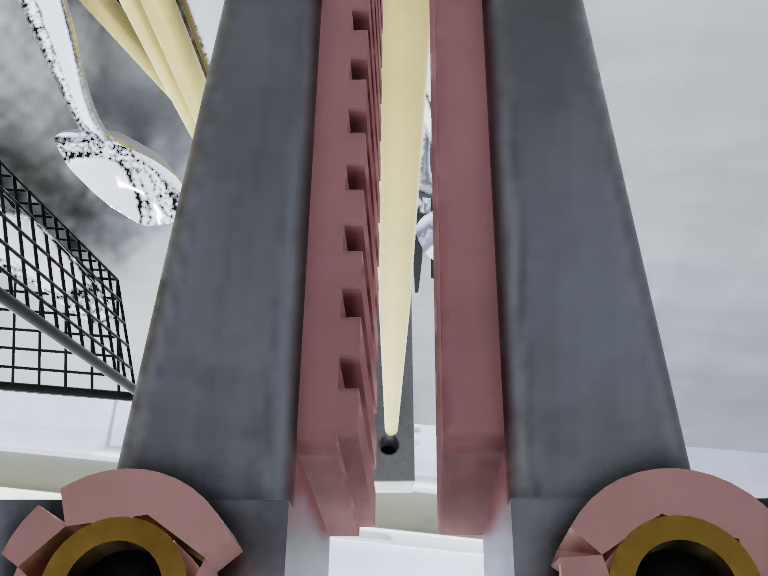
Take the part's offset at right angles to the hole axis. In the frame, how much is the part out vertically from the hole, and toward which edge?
2.4 mm, toward the top edge

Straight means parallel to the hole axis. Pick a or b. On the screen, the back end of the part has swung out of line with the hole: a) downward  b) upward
b
